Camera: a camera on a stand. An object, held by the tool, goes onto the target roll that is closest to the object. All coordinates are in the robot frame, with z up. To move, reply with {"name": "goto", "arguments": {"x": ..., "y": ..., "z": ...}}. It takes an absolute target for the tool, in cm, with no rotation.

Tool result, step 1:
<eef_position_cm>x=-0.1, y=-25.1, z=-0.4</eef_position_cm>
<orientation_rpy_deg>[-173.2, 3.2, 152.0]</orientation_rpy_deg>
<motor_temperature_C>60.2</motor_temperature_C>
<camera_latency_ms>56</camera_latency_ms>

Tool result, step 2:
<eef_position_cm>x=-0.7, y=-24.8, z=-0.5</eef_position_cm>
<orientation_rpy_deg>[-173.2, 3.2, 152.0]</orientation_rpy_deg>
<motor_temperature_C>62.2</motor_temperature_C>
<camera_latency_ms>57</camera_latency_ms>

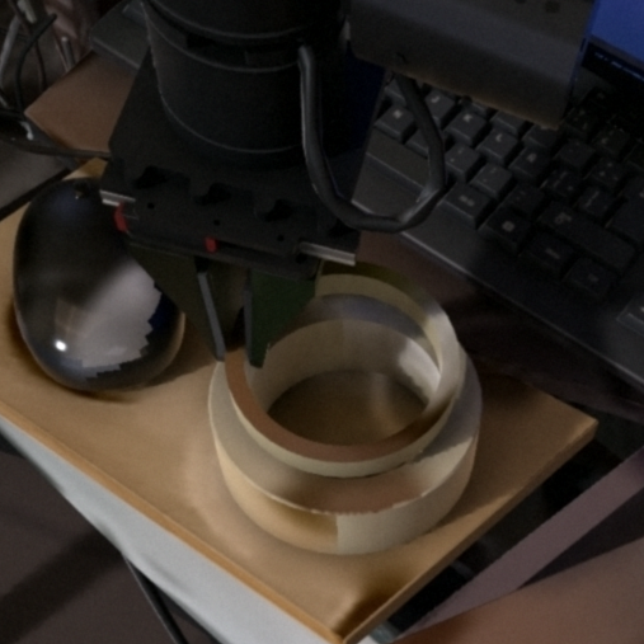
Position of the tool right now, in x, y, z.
x=-0.7, y=-24.8, z=-0.5
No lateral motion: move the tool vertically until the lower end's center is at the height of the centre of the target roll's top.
{"name": "goto", "arguments": {"x": -0.7, "y": -24.8, "z": -1.3}}
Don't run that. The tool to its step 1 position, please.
{"name": "goto", "arguments": {"x": -0.1, "y": -25.1, "z": -0.4}}
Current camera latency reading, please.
57 ms
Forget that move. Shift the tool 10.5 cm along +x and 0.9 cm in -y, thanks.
{"name": "goto", "arguments": {"x": 9.8, "y": -25.7, "z": -0.5}}
